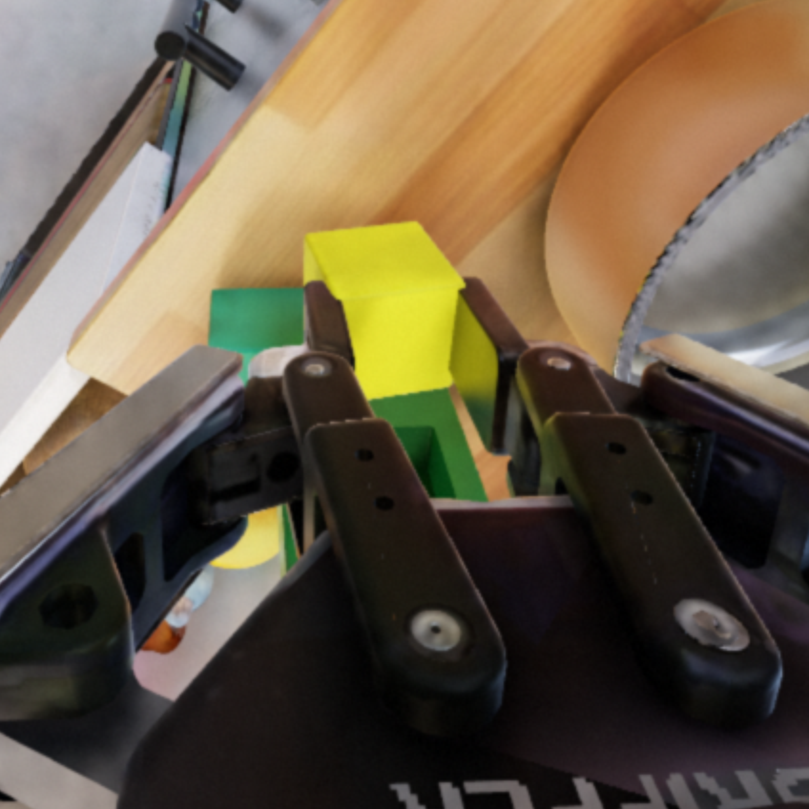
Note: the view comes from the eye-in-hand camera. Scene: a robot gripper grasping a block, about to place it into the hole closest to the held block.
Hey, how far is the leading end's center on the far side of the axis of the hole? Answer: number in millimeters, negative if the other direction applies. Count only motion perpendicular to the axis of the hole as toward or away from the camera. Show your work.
Leading end at [373, 357], hole at [392, 467]
Gap along the axis ≈ 42.3 mm
Pushed straight in, it lands at [362, 480]
Its miss has a component of 17.7 px to the near side
Scale that way ≈ 2.79 px/mm
Offset = 17.7 / 2.79 = 6.3 mm
So: -6.3
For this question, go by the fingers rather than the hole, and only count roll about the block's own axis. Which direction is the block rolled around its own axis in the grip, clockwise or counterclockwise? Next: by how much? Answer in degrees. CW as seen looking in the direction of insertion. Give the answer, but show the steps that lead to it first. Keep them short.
Across its leading end, its midline runs from [316, 366] to [429, 349]
Square in the fingers, that would run from [314, 358] to [433, 356]
So it's rolled about 11° counterclockwise
So: 11 degrees counterclockwise
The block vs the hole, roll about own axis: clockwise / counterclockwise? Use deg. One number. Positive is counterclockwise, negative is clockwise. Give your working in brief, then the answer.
Across its leading end, its midline runs from [316, 366] to [429, 349]
Matched to the hole, that would run from [314, 359] to [432, 355]
So it's rolled about 9° counterclockwise
So: 9
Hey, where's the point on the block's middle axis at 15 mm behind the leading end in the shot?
[377, 307]
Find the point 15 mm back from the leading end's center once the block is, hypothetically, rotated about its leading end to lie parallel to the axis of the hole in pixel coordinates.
[378, 307]
